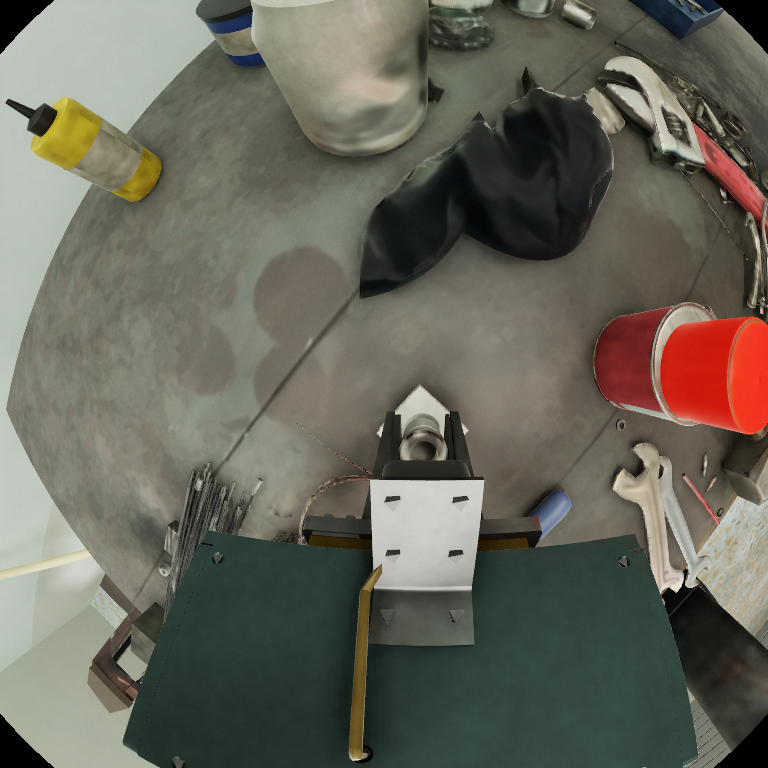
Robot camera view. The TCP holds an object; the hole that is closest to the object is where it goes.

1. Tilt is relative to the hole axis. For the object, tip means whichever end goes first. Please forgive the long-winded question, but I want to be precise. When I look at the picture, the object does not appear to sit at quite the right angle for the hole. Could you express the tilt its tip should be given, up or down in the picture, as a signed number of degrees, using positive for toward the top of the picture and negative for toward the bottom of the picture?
+2°
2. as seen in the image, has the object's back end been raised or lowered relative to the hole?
it's been raised.
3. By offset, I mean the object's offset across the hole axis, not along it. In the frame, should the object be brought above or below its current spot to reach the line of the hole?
Below
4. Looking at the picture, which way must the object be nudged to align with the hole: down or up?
Down
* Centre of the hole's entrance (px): [422, 431]
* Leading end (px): [421, 436]
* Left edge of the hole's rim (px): [403, 431]
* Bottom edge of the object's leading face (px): [421, 454]
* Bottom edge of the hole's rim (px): [421, 449]
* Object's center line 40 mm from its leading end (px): [423, 452]
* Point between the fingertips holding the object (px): [422, 430]
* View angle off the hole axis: 12°
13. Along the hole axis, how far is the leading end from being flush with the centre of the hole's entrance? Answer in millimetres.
Unclear from nearly end-on: probably 17 to 40 mm. A look from the side would settle it.
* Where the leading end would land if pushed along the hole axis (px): [421, 426]
